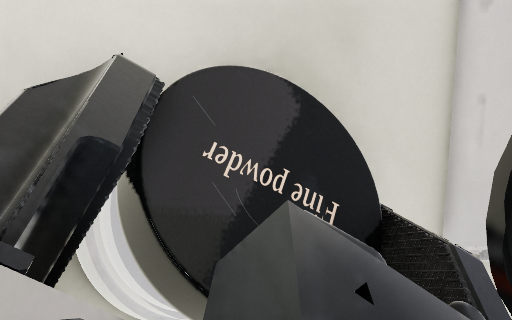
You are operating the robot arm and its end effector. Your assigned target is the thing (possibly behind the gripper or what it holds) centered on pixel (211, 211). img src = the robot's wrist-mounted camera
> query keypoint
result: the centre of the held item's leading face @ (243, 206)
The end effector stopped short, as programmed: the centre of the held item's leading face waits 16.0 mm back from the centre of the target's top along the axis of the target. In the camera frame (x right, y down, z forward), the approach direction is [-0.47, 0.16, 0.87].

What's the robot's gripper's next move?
Tilt the held item's back end 16° down in the image and 7° closer to the camera, pivoting on its leading end. Then push it straight on.
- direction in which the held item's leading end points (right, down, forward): [-0.50, 0.43, 0.75]
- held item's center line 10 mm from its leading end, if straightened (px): (267, 201)
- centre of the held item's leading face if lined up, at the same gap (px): (243, 204)
